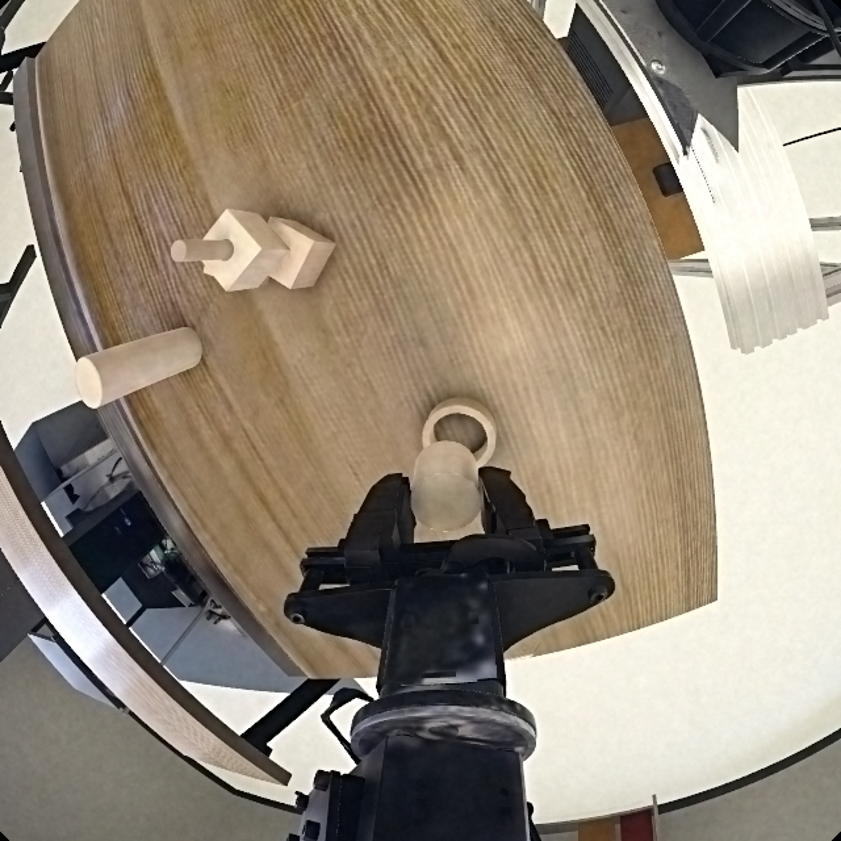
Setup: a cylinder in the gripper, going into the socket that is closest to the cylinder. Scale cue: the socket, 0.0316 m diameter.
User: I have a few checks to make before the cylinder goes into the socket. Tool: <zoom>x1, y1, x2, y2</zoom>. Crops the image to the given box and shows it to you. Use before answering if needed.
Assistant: <zoom>390, 380, 550, 540</zoom>
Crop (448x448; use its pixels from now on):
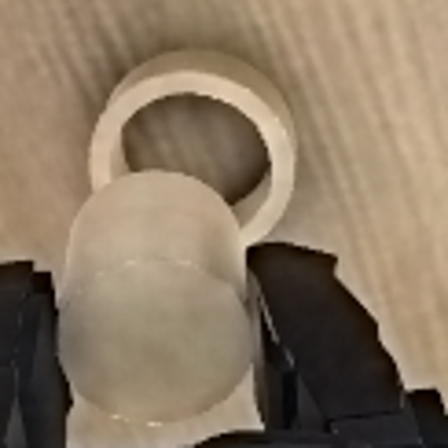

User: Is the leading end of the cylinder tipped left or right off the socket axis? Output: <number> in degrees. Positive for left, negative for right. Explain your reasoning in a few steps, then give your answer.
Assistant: Leading end at (155, 248)
30 mm back along its center line: (155, 346)
If it were straight, that would be at (128, 344)
The difference has a component of 27.0 px right
At about 6.97 px/mm, that's 27.0 / 6.97 = 3.9 mm
Its back end leans asin(3.9 / 30) = 7° that way, so its leading end points left
Answer: +7

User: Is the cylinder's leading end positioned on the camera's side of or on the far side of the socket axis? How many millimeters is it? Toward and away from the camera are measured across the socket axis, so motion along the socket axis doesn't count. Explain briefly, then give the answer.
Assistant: Leading end at (155, 248), socket at (190, 170)
Gap along the axis ≈ 36.8 mm
Pushed straight in, it lands at (179, 162)
Its miss has a component of 4.8 px towards the camera
Scale that way ≈ 4.66 px/mm
Offset = 4.8 / 4.66 = 1.0 mm
Answer: 1.0 mm to the camera's side

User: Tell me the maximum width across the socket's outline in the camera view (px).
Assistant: 162

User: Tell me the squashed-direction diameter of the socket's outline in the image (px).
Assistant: 147

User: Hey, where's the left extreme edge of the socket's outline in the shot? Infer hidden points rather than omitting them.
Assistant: (111, 150)

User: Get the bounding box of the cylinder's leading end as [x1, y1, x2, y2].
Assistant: [69, 169, 241, 322]

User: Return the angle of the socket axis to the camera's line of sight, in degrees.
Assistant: 24

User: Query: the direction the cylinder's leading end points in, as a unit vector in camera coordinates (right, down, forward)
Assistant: [0.05, -0.36, 0.93]
